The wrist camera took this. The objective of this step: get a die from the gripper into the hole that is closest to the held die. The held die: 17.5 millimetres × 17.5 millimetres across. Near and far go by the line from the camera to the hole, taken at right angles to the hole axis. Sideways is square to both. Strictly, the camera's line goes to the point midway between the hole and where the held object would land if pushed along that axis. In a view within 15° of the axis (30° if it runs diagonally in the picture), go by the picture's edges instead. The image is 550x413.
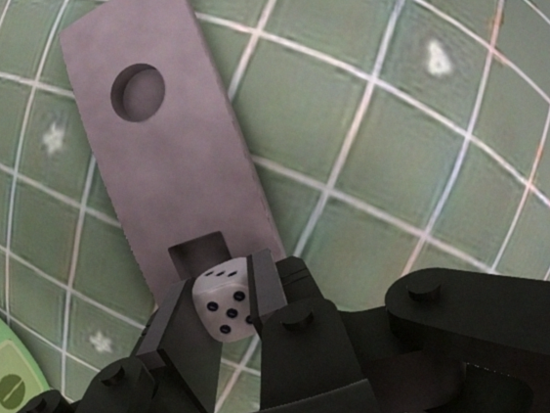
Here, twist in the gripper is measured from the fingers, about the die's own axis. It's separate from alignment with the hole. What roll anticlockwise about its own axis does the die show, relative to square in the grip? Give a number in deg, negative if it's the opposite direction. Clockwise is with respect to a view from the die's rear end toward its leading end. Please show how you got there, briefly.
Across its leading end, its midline runs from (208, 296) to (259, 275)
Square in the fingers, that would run from (208, 295) to (260, 276)
So it's rolled about 1° anticlockwise
=> 1
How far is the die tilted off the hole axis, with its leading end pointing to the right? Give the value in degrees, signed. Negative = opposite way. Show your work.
Leading end at (233, 286)
10 mm back along its center line: (232, 300)
If it were straight, that would be at (229, 301)
The difference has a component of 3.1 px to the right
At about 3.54 px/mm, that's 3.1 / 3.54 = 0.9 mm
Its rear end leans asin(0.9 / 10) = 5° that way, so its leading end points to the left
=> -5
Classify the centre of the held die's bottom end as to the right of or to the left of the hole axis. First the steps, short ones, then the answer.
Leading end at (233, 286), hole at (204, 266)
Gap along the axis ≈ 18.6 mm
Pushed straight in, it lands at (240, 264)
Its miss has a component of 32.4 px to the right
Scale that way ≈ 2.7 px/mm
Offset = 32.4 / 2.7 = 12.0 mm
=> Right
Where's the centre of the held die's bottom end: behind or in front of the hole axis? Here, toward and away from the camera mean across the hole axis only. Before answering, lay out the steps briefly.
Leading end at (233, 286), hole at (204, 266)
Gap along the axis ≈ 18.6 mm
Pushed straight in, it lands at (240, 264)
Its miss has a component of 16.9 px toward the viewer
Scale that way ≈ 2.46 px/mm
Offset = 16.9 / 2.46 = 6.9 mm
=> In front
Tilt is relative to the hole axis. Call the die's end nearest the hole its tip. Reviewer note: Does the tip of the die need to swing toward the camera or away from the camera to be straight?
The tip needs to swing 4° toward the camera.
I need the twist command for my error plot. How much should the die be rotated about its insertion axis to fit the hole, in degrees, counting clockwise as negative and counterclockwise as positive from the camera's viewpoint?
-4°
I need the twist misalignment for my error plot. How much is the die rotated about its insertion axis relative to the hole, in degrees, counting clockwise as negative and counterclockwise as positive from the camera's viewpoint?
4°
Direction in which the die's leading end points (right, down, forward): [0.01, -0.23, 0.97]
